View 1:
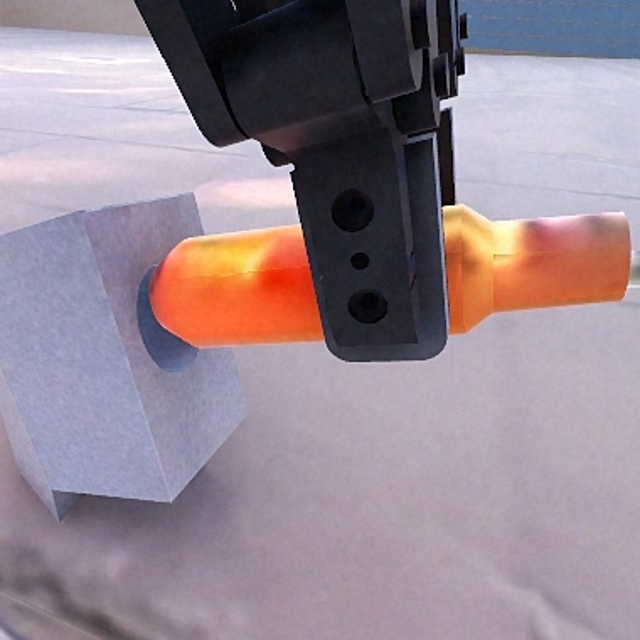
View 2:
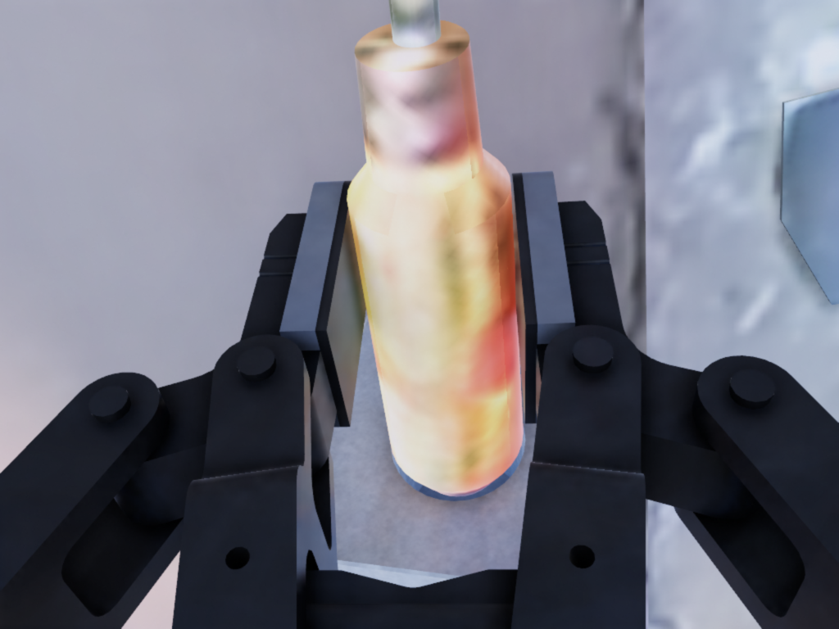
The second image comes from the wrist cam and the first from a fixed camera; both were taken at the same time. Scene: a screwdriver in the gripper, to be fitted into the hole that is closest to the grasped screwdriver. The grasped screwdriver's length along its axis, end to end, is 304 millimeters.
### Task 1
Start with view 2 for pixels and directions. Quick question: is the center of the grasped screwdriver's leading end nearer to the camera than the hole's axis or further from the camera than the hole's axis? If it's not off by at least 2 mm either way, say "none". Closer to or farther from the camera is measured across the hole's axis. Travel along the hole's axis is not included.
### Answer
Nearer
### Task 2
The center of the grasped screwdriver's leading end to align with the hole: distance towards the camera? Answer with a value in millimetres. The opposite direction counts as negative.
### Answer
-7.1
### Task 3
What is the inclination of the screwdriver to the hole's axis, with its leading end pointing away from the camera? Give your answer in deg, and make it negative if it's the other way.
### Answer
-4
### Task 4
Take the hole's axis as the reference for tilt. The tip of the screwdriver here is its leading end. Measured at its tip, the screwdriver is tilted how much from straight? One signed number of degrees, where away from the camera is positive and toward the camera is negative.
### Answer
-4°
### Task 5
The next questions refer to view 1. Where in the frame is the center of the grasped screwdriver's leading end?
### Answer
(168, 295)
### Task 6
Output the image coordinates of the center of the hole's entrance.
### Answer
(172, 318)
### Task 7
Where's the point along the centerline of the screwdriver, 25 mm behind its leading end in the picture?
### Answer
(251, 289)
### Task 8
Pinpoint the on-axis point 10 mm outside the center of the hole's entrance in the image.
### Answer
(201, 314)
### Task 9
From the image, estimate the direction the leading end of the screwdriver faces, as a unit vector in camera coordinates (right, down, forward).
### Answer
[-0.87, -0.02, 0.49]
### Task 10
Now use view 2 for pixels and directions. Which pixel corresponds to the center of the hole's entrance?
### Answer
(457, 439)
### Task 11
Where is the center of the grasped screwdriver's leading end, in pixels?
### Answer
(459, 460)
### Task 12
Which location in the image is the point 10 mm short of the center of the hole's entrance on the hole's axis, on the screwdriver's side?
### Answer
(453, 413)
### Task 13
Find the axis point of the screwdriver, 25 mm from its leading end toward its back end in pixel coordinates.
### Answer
(451, 384)
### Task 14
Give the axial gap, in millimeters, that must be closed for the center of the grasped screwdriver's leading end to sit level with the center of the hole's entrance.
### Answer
2.2 mm
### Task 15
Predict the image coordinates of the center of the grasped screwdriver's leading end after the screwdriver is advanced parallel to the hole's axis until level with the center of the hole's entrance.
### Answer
(460, 466)
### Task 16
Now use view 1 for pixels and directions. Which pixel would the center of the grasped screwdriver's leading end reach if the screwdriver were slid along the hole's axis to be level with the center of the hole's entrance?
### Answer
(162, 297)
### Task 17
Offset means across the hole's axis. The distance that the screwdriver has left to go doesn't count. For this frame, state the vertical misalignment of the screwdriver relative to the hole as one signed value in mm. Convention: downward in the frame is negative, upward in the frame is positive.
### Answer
+6.4 mm
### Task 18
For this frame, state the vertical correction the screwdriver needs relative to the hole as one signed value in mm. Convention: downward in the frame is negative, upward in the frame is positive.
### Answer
-6.4 mm
